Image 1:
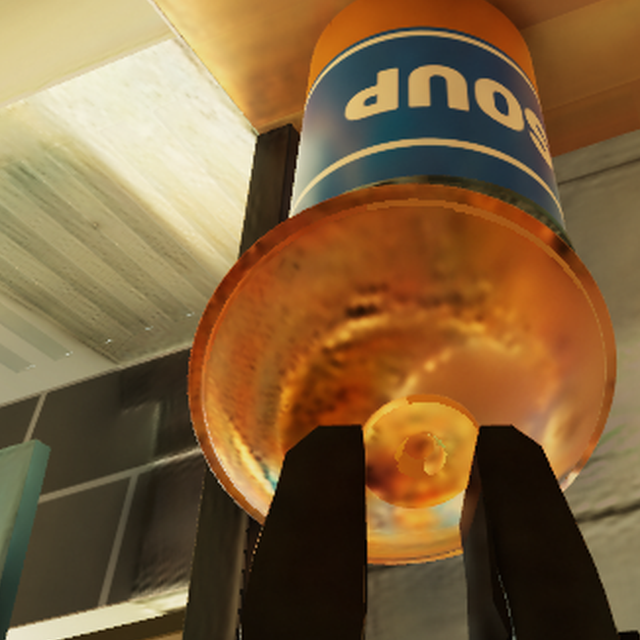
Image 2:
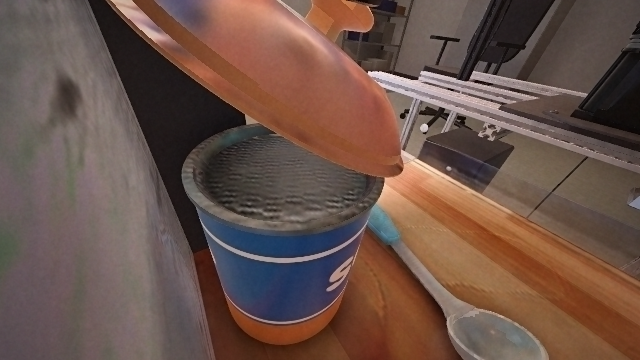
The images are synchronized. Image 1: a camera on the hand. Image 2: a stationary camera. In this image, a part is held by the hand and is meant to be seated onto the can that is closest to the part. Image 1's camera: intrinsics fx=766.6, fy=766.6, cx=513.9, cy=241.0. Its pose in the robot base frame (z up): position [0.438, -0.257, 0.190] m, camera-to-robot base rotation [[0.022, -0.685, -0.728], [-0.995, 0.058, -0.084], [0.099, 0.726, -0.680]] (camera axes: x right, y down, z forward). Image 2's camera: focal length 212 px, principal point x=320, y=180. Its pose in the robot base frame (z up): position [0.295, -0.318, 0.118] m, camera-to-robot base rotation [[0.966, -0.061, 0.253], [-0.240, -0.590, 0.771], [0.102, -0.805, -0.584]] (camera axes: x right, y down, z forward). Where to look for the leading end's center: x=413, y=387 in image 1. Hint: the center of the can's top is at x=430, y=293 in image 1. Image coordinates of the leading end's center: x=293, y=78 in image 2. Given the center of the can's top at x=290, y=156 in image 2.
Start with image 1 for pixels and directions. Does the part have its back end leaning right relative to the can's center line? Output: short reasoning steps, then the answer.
Leading end at x=413, y=387
20 mm back along its center line: x=419, y=444
If it were straight, that would be at x=414, y=482
The difference has a component of 6.6 px right
At about 5.65 px/mm, that's 6.6 / 5.65 = 1.2 mm
Its back end leans asin(1.2 / 20) = 3° that way, so its leading end points left
Final answer: yes
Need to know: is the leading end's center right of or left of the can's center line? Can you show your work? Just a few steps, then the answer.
Leading end at x=413, y=387, can at x=430, y=293
Gap along the axis ≈ 24.9 mm
Pushed straight on, it lands at x=412, y=291
Its miss has a component of 18.6 px left
Scale that way ≈ 4.53 px/mm
Offset = 18.6 / 4.53 = 4.1 mm
Final answer: left
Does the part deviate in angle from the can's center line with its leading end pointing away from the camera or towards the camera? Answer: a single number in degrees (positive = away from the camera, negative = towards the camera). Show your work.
If it were straight, the part would be seen about 57° from end-on
It's seen about 29° from end-on
Its back end leans 57 - 29 = 28° towards the camera, so its leading end points away from the camera
Final answer: 28
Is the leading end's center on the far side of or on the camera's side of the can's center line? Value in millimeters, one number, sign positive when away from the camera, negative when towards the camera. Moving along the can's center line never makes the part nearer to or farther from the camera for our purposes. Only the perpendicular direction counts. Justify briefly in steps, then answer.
Image 1: leading end at x=413, y=387, can at x=430, y=293
Image 2: leading end at x=293, y=78, can at x=290, y=156
Let g be the gap along the axis, d the offset away from image 1's camera, and s the offset to the right in image 1
s ≈ -4.1 mm
In image 1 it looks 18.6 mm out along the axis: 0.77 g + 0.64 d + 0.01 s = 18.6
In image 2 it looks 0.5 mm across the axis (right is positive): -1.0 d + 0.09 s = 0.5
Solving: g = 24.9 mm, d = -0.9 mm
Final answer: -0.9
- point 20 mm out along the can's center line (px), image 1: x=433, y=369
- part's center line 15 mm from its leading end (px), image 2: x=321, y=28
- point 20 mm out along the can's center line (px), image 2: x=291, y=98
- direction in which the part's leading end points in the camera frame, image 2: [-0.56, 0.69, 0.46]
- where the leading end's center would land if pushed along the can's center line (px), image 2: x=291, y=151
